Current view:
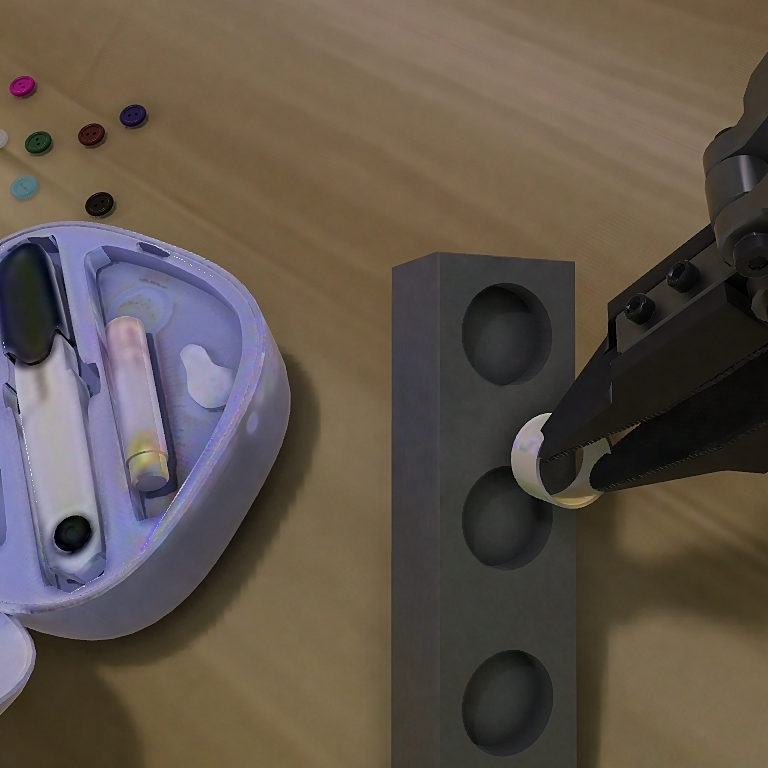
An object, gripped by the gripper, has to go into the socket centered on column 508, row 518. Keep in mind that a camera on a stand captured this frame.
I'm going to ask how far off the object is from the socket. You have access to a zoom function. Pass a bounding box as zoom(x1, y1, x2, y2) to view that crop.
zoom(340, 270, 710, 640)
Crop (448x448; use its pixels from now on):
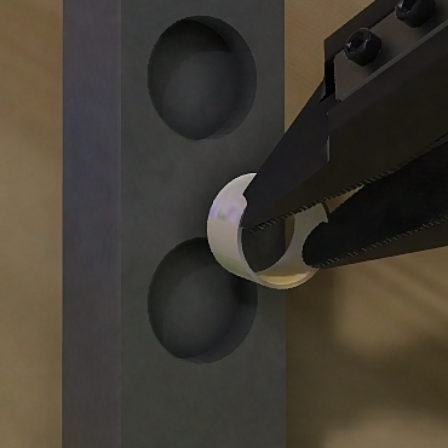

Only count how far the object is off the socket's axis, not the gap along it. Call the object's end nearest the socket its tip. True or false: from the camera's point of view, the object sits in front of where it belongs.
False

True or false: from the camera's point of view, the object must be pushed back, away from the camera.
False

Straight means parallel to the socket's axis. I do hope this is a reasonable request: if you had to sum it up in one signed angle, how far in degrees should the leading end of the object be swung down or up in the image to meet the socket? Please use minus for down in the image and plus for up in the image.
-6°

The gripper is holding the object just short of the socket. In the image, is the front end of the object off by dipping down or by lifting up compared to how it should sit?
up

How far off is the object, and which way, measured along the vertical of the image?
15.3 mm toward the top

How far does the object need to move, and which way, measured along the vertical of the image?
15.3 mm toward the bottom

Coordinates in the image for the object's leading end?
(253, 225)

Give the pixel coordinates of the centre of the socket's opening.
(203, 300)

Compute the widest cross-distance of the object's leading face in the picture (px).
105 px

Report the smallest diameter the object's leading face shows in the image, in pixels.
90 px

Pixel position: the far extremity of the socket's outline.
(257, 308)

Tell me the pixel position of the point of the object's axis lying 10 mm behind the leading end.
(282, 233)

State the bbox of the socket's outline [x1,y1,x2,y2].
[147, 237, 257, 363]

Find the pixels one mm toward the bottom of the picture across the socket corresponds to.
5.4

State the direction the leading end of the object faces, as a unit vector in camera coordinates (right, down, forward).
[-0.35, -0.08, 0.93]

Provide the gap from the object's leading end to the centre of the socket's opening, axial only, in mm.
5.0 mm

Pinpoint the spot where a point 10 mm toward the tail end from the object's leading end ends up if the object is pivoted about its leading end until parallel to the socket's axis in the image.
(284, 228)

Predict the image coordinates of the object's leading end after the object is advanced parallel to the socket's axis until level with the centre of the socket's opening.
(239, 223)
